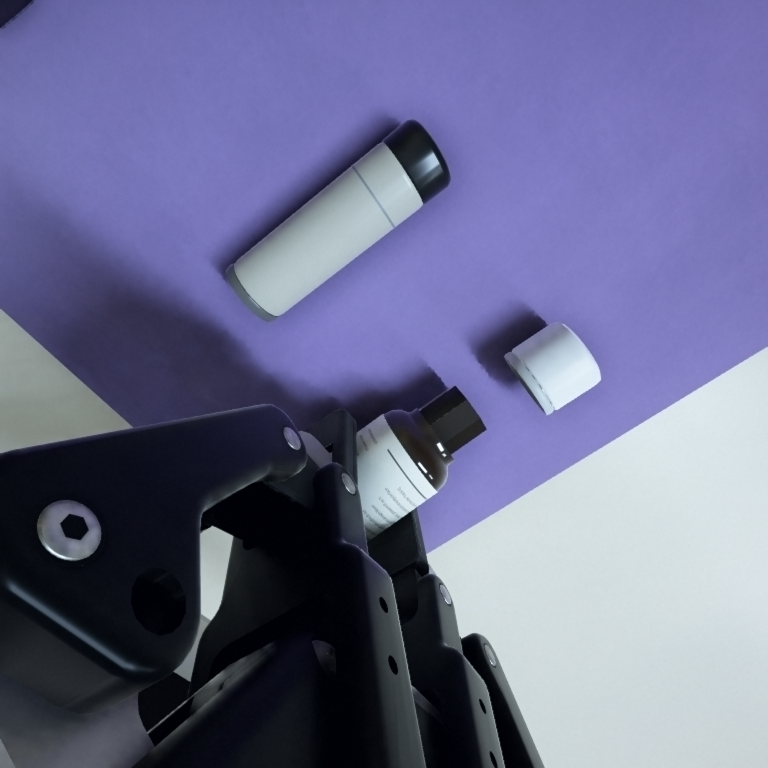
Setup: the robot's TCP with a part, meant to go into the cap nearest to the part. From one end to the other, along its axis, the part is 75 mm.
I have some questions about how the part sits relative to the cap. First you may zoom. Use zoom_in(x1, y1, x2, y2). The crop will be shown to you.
zoom_in(360, 250, 620, 510)
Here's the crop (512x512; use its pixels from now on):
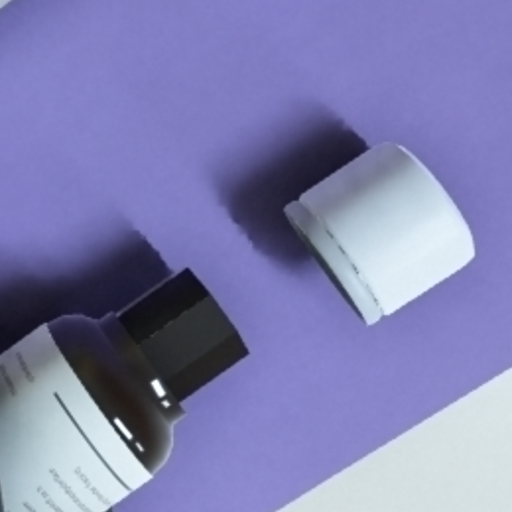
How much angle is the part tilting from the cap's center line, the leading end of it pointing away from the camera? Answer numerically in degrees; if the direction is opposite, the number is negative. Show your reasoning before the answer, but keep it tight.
If it were straight, the part would be seen about 94° from end-on
It's seen about 84° from end-on
Its rear end leans 94 - 84 = 10° toward the camera, so its leading end points away from the camera
Answer: 10
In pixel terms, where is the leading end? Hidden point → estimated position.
[215, 308]
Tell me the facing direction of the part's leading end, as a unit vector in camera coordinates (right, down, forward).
[0.81, -0.58, -0.03]
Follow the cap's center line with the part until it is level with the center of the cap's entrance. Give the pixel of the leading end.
[311, 245]
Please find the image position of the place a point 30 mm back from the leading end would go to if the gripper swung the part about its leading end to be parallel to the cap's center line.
[55, 414]
